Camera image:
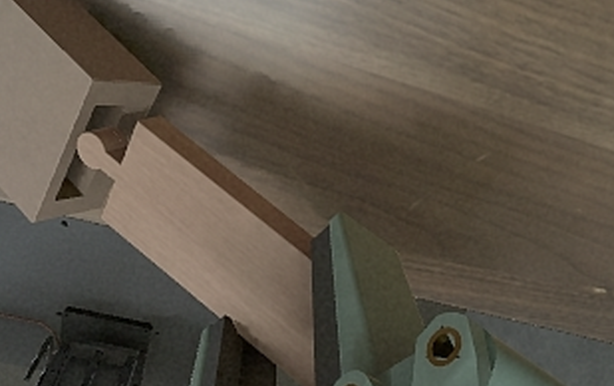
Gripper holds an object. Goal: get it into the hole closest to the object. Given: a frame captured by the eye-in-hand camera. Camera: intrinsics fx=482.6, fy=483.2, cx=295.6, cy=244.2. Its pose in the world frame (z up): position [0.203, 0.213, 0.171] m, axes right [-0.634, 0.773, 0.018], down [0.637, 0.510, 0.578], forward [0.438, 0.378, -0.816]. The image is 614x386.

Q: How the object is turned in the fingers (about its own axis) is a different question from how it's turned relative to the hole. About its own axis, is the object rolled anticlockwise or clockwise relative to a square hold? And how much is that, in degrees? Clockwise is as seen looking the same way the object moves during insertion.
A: Anticlockwise, 2°
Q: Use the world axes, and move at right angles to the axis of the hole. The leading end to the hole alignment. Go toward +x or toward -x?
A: +x
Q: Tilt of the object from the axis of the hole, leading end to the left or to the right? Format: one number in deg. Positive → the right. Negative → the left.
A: -6
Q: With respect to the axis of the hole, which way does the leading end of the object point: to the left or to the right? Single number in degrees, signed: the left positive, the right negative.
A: 6
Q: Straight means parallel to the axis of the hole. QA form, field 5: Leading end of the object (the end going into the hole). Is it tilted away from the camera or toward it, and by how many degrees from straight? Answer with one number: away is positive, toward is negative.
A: -3°
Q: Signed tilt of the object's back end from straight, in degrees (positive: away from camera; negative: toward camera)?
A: +3°
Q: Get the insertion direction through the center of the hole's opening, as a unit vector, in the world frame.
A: [0.09, -0.83, -0.55]
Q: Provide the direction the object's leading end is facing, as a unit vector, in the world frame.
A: [0.14, -0.88, -0.45]
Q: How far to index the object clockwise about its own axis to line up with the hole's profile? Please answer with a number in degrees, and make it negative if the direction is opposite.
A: 4
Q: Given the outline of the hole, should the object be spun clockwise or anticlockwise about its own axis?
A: Clockwise
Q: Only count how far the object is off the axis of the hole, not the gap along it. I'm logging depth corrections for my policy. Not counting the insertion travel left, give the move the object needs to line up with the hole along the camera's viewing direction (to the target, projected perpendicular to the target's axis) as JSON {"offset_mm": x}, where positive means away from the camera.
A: {"offset_mm": 11.1}
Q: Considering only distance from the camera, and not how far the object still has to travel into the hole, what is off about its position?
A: It is too close to the camera
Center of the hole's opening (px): (89, 154)
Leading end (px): (90, 136)
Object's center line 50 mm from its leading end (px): (208, 233)
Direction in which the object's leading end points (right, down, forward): [-0.78, -0.62, 0.10]
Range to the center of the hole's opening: 18.3 cm
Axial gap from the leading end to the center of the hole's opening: 2.7 mm
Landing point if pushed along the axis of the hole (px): (85, 131)
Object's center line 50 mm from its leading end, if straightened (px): (194, 244)
